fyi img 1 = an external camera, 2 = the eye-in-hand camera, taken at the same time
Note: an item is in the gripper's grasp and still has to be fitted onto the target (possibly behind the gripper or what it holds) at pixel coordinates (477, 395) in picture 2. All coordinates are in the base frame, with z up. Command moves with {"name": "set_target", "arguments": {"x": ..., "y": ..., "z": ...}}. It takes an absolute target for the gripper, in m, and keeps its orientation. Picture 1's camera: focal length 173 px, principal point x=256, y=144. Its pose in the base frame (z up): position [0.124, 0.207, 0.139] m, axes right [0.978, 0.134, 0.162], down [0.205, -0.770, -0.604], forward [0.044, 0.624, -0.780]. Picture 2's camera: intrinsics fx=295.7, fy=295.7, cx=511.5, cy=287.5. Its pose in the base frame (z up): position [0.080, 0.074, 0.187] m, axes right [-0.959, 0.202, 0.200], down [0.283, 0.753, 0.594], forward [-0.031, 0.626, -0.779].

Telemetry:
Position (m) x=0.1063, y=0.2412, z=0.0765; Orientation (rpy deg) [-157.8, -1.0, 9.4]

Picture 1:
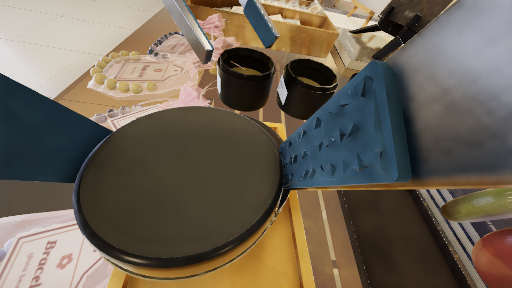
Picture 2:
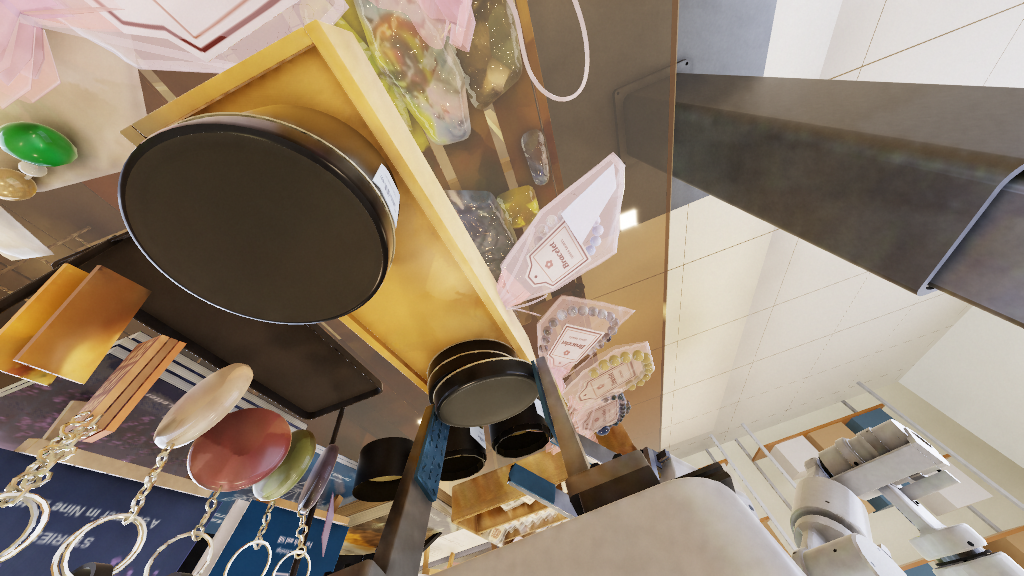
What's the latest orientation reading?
[-157.8, -1.0, 9.4]
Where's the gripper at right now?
x=0.1063, y=0.2412, z=0.0765
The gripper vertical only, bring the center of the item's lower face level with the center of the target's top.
{"name": "set_target", "arguments": {"x": 0.1063, "y": 0.2412, "z": 0.0695}}
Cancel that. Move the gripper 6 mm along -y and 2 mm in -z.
{"name": "set_target", "arguments": {"x": 0.1063, "y": 0.2352, "z": 0.0745}}
